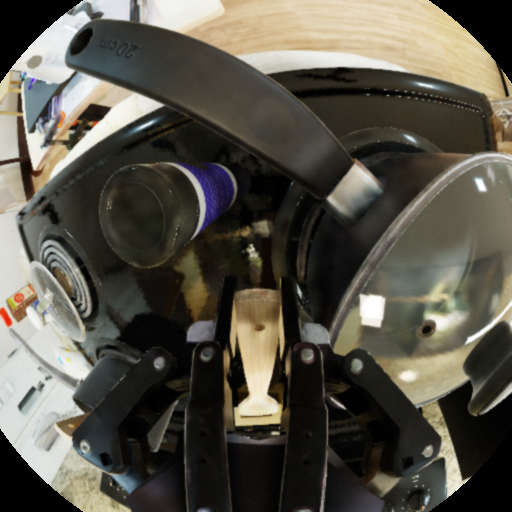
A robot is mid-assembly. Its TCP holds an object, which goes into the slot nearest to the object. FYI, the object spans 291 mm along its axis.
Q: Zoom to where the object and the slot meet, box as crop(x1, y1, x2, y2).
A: crop(190, 360, 300, 470)
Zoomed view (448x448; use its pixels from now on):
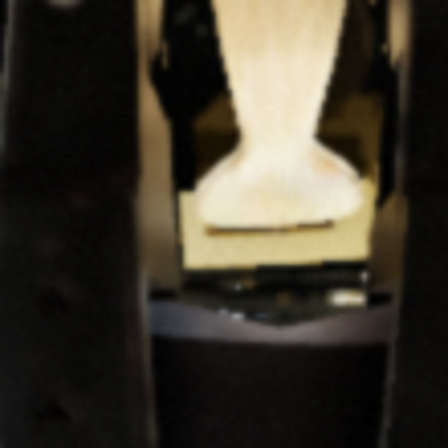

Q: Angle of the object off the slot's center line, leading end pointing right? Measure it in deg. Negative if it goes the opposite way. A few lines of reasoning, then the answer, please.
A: Leading end at (279, 221)
50 mm back along its center line: (278, 194)
If it were straight, that would be at (247, 230)
The difference has a component of 29.4 px right
At about 2.87 px/mm, that's 29.4 / 2.87 = 10.2 mm
Its back end leans asin(10.2 / 50) = 12° that way, so its leading end points left
Final answer: -12

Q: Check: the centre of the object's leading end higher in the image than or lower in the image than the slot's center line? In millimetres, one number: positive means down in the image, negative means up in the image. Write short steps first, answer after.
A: Leading end at (279, 221), slot at (267, 221)
Gap along the axis ≈ 3.4 mm
Pushed straight in, it lands at (281, 220)
Its miss has a component of 0.8 px up in the image
Scale that way ≈ 2.31 px/mm
Offset = 0.8 / 2.31 = 0.3 mm
Final answer: -0.3

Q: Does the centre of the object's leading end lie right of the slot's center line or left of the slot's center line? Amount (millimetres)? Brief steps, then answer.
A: Leading end at (279, 221), slot at (267, 221)
Gap along the axis ≈ 3.4 mm
Pushed straight in, it lands at (281, 220)
Its miss has a component of 13.4 px right
Scale that way ≈ 2.48 px/mm
Offset = 13.4 / 2.48 = 5.4 mm
Final answer: Right, 5.4 mm

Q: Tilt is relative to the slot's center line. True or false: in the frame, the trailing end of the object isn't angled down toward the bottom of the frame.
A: True
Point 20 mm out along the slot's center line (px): (255, 224)
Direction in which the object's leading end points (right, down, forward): [0.01, 0.81, 0.59]
